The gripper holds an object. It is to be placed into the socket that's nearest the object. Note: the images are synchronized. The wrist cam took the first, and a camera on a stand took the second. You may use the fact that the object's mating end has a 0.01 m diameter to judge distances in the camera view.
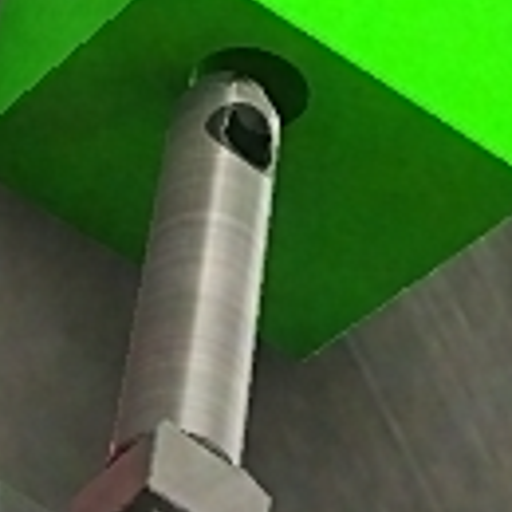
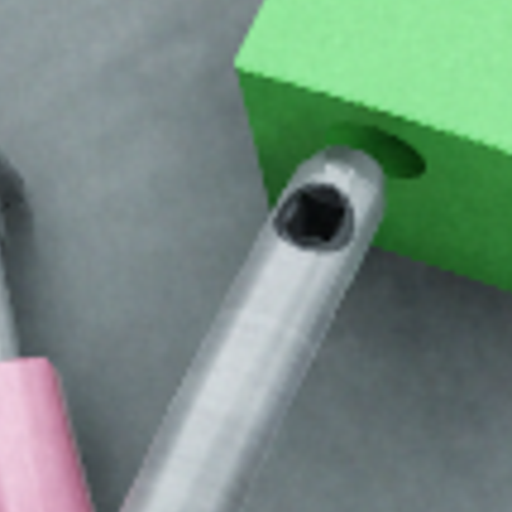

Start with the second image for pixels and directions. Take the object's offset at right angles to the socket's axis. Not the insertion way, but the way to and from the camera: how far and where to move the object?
1.2 mm closer to the camera
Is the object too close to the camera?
No.
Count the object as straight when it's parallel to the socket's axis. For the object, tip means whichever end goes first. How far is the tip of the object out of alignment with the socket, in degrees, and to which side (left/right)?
5 degrees, right
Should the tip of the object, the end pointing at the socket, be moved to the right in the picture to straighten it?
No
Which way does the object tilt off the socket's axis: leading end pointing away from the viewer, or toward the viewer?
Away
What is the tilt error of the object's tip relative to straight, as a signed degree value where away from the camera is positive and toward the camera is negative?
+8°
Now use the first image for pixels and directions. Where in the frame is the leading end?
[228, 100]
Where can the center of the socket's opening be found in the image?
[249, 89]
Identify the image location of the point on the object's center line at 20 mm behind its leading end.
[206, 248]
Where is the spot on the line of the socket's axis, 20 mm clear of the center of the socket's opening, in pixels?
[220, 262]
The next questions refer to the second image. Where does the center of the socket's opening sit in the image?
[374, 151]
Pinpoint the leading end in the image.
[354, 165]
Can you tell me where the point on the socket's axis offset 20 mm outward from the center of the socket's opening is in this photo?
[303, 330]
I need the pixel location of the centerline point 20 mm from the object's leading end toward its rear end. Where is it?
[268, 329]
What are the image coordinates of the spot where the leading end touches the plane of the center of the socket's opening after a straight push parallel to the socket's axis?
[360, 150]
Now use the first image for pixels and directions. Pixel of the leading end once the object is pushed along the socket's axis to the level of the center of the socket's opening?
[230, 86]
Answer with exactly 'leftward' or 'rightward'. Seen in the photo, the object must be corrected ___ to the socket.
rightward
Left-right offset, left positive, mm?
1.8 mm
